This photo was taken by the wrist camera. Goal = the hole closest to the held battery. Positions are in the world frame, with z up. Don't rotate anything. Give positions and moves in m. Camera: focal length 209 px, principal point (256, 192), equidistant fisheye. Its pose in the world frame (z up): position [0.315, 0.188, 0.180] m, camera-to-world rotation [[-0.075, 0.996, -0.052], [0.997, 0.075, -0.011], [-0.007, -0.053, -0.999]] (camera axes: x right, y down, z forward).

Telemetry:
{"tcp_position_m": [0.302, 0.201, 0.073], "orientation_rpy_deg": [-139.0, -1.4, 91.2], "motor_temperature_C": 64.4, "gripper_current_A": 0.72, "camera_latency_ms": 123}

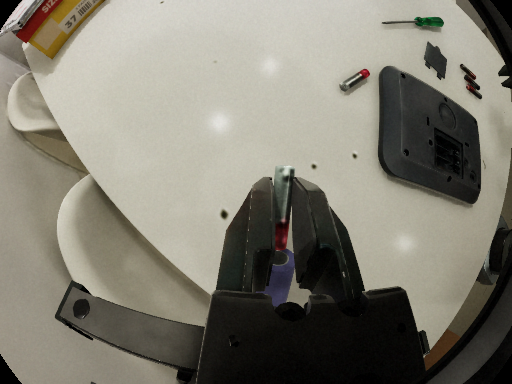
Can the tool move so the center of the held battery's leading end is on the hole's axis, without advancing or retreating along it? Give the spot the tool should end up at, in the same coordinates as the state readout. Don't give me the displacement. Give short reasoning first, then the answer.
Now at [0.302, 0.201, 0.073]
Move by [0.000, 0.001, 0.000]
x: 0.302 + 0.000 = 0.302
y: 0.201 + 0.001 = 0.202
z: 0.073 + 0.000 = 0.073
So: [0.302, 0.202, 0.073]
